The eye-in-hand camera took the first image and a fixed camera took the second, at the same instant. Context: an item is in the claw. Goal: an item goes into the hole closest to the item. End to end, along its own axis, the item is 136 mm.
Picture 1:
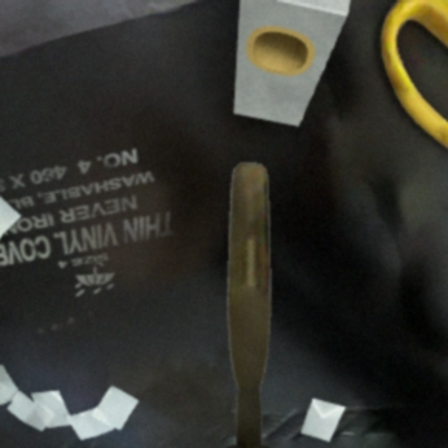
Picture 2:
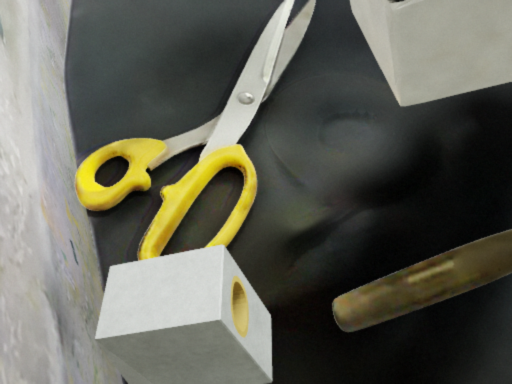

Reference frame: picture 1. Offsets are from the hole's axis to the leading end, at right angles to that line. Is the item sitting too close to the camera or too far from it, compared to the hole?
Too far

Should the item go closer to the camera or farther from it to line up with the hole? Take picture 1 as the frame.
Closer

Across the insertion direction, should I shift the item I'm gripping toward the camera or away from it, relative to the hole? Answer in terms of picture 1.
I should shift it toward the camera.

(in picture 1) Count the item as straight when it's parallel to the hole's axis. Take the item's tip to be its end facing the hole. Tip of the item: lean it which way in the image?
Right

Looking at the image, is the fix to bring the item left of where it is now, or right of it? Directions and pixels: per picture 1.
The fix is to bring it right.

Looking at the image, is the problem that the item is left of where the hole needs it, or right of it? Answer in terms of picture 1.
It's left of it.

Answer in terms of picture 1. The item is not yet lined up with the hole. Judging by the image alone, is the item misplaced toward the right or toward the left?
Toward the left

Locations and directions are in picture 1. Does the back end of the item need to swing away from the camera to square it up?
Yes

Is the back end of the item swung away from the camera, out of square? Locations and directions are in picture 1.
No

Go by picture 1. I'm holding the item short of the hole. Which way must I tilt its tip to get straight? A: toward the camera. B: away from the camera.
A
